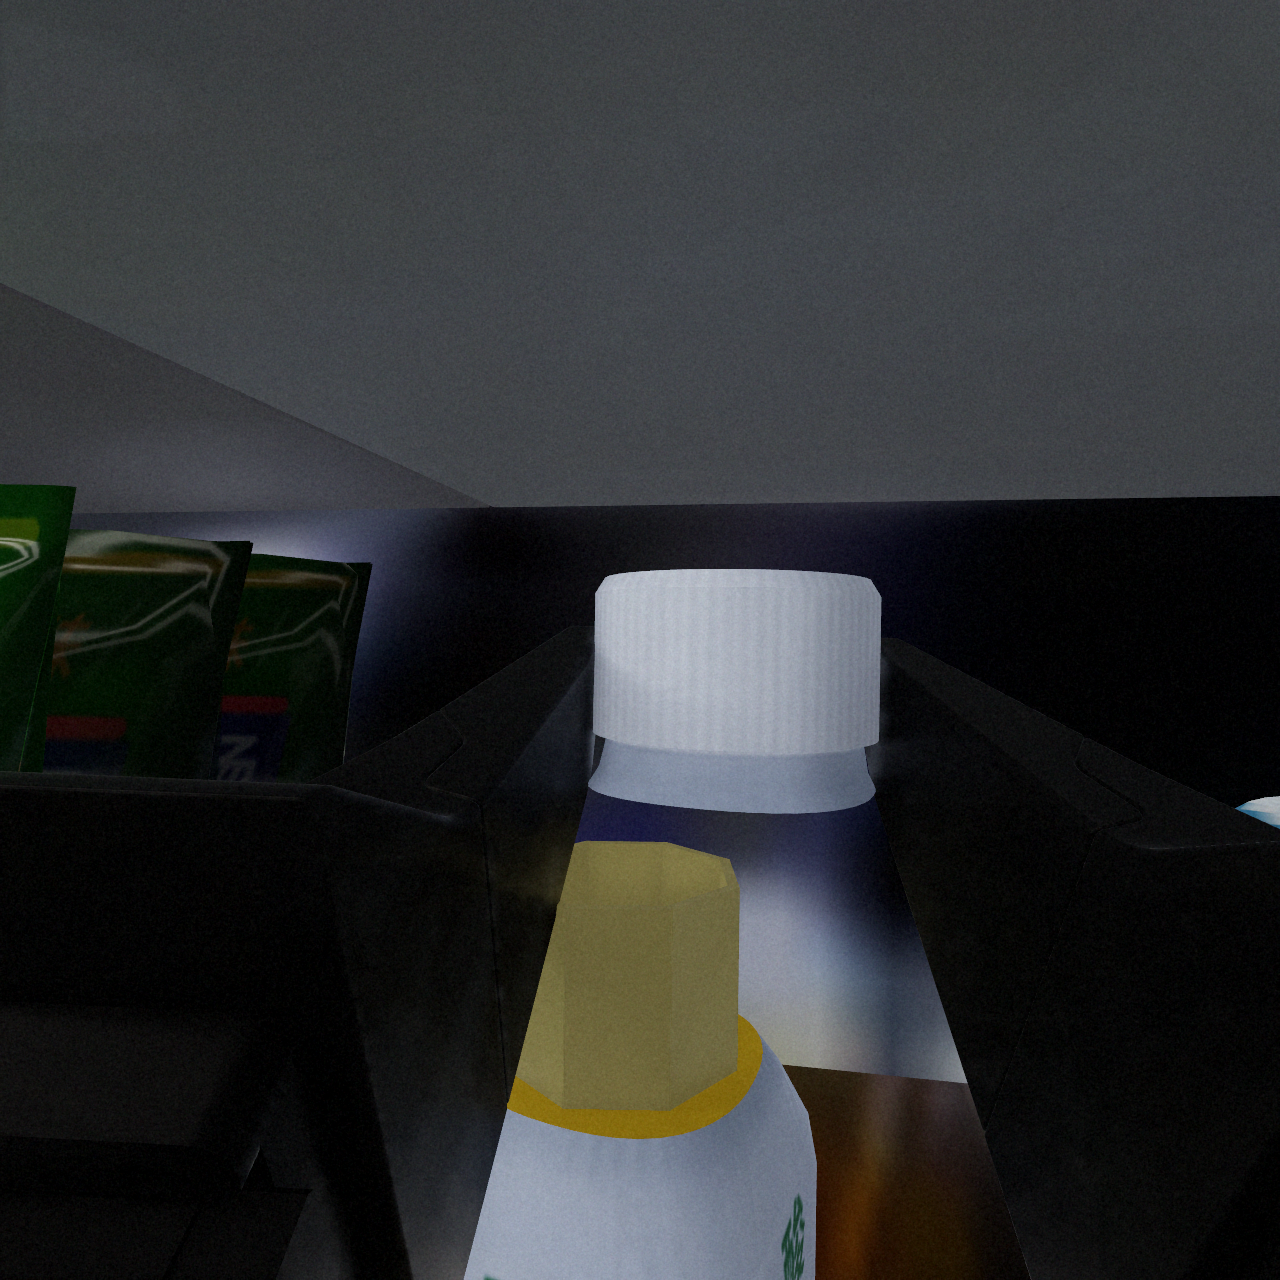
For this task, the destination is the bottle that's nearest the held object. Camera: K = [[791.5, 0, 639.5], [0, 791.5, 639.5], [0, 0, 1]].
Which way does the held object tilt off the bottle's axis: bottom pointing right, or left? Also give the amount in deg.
0 degrees
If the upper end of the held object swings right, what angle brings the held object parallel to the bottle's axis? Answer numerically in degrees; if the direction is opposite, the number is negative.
0
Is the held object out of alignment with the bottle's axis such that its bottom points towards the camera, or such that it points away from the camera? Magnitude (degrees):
towards, 1 degree
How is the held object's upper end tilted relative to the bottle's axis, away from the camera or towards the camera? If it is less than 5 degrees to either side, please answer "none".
none
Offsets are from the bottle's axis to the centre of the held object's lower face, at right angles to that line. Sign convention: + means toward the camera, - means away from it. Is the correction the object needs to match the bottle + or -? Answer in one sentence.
The correction is +.
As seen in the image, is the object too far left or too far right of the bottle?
Too far right
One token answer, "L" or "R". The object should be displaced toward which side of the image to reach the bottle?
L
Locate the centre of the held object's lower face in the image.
(731,782)
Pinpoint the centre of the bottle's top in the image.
(623,870)
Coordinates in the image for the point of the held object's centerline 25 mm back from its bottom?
(735,591)
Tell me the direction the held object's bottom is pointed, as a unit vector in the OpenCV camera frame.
[-0.02, 1.00, 0.00]
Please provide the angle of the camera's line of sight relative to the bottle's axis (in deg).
73 degrees
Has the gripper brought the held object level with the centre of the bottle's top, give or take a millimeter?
no
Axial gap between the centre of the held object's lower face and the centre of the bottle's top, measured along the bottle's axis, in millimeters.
11.7 mm
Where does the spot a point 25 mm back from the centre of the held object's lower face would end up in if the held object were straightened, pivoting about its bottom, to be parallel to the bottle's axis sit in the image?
(734,591)
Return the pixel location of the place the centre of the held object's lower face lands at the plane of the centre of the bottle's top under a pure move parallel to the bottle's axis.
(730,870)
